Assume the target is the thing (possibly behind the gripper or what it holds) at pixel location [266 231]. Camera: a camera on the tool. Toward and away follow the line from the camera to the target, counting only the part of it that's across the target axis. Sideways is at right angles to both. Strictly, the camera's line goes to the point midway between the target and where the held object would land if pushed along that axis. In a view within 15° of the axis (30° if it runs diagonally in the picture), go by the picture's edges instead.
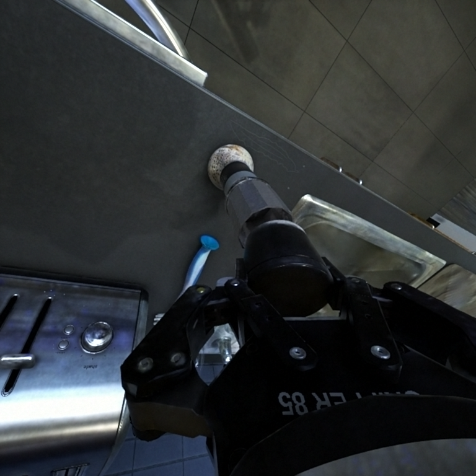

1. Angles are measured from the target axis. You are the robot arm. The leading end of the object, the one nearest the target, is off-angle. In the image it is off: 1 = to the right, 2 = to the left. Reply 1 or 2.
1

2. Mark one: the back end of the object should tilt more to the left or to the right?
right

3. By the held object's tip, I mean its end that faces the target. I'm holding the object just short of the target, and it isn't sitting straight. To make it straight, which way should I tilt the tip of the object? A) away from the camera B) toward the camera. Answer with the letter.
B

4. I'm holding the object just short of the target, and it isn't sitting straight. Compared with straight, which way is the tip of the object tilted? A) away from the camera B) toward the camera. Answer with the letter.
A

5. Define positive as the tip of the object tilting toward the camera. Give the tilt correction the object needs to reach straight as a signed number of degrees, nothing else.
6

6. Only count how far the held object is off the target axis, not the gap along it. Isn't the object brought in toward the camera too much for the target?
No

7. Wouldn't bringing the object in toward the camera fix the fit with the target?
Yes
